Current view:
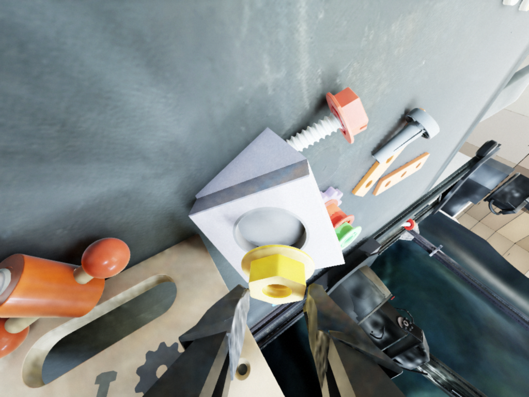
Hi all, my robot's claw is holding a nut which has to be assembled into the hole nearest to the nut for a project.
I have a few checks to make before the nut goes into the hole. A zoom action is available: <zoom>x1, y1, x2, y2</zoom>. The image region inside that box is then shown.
<zoom>190, 170, 350, 330</zoom>
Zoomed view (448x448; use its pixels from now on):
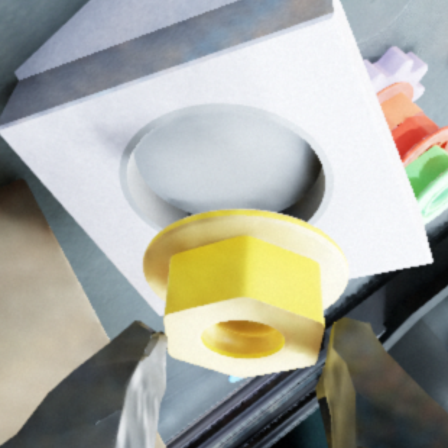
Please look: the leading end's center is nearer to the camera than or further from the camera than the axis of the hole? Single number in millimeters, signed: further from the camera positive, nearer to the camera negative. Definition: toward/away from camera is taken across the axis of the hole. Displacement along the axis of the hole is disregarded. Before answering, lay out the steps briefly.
Leading end at [244, 267], hole at [225, 185]
Gap along the axis ≈ 22.1 mm
Pushed straight in, it lands at [247, 171]
Its miss has a component of 15.1 px nearer to the camera
Scale that way ≈ 3.45 px/mm
Offset = 15.1 / 3.45 = 4.4 mm
So: -4.4
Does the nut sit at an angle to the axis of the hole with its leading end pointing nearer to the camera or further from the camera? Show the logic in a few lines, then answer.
If it were straight, the nut would be seen about 55° from end-on
It's seen about 59° from end-on
Its tail end leans 59 - 55 = 4° further from the camera, so its leading end points nearer to the camera
So: Nearer
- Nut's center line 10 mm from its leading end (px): [243, 324]
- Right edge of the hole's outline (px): [324, 192]
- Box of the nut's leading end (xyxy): [143, 205, 348, 316]
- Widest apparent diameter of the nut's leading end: 205 px
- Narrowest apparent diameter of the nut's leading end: 110 px
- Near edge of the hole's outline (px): [228, 110]
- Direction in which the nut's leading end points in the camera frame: [0.07, -0.67, 0.74]
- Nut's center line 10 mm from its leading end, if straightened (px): [242, 322]
